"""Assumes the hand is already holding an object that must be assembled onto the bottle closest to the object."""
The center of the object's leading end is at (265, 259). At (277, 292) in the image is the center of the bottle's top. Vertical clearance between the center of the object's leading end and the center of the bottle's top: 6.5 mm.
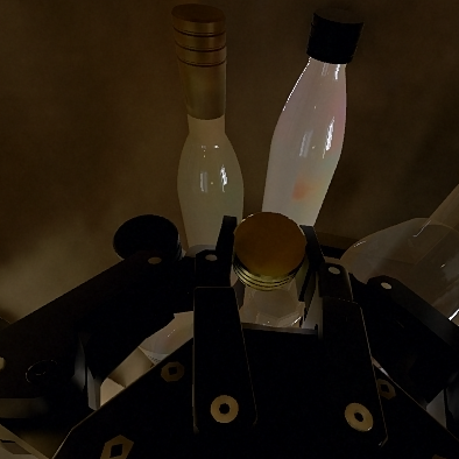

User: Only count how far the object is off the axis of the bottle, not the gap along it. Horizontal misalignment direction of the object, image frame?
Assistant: left

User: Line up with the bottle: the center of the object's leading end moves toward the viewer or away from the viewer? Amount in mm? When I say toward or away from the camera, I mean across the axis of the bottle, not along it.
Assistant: Toward, 13.5 mm

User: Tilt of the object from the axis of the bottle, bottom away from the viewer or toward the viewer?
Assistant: Away
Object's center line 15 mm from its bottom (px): (269, 245)
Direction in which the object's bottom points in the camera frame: [-0.09, 0.38, 0.92]
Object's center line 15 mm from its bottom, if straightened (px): (269, 240)
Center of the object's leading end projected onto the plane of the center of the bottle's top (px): (263, 266)
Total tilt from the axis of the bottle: 11 deg
